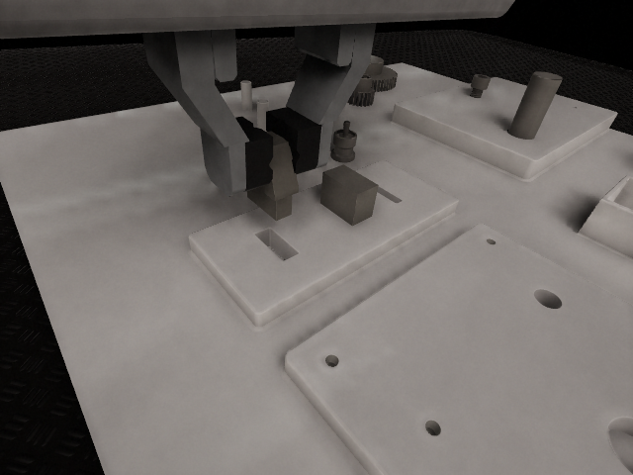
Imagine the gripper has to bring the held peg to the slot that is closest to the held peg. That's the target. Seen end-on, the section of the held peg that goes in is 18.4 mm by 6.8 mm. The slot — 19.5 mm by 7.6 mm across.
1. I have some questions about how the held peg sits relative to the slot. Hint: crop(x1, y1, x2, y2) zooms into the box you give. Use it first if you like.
crop(200, 170, 340, 310)
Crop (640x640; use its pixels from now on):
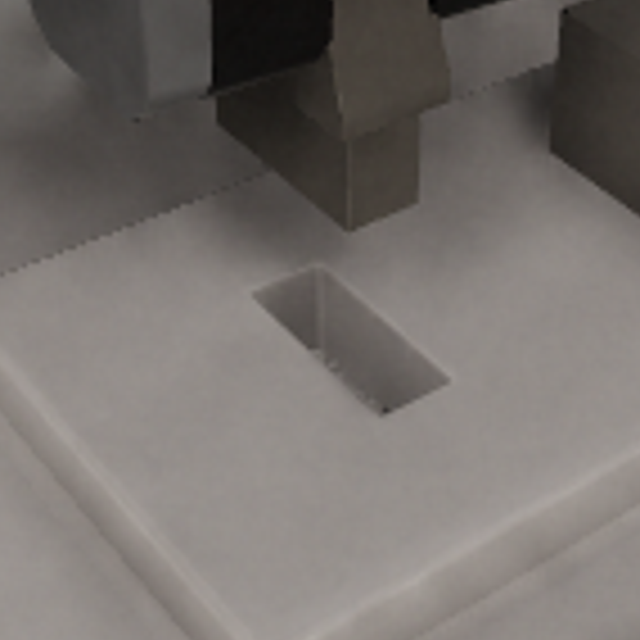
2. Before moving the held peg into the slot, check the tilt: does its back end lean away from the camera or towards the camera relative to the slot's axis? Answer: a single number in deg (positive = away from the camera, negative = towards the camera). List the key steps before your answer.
If it were straight, the held peg would be seen about 56° from end-on
It's seen about 56° from end-on
Its back end leans 56 - 56 = 0°
Final answer: 0
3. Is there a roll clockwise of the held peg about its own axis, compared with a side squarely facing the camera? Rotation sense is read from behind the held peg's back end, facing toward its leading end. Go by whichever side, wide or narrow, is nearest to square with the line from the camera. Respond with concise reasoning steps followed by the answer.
Across its leading end, its midline runs from x=279, y=175 to x=349, y=148
Square to the camera, that would run from x=272, y=161 to x=357, y=162
So it's rolled about 35° counterclockwise
Final answer: no
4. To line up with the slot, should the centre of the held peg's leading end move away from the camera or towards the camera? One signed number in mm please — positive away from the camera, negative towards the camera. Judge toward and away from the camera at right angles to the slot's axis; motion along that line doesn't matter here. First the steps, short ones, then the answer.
Leading end at x=314, y=161, slot at x=348, y=334
Gap along the axis ≈ 15.9 mm
Pushed straight in, it lands at x=317, y=315
Its miss has a component of 19.1 px away from the camera
Scale that way ≈ 7.55 px/mm
Offset = 19.1 / 7.55 = 2.5 mm
Final answer: -2.5
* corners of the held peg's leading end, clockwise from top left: x=215, y=122, x=285, y=97, x=418, y=203, x=348, y=233
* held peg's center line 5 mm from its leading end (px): x=314, y=108
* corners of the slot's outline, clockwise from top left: x=247, y=291, x=319, y=260, x=454, y=379, x=380, y=416
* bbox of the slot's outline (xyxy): [247, 260, 454, 416]
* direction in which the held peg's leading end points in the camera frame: [-0.08, 0.77, 0.63]
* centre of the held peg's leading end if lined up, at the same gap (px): x=348, y=180
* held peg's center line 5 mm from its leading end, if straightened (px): x=314, y=108
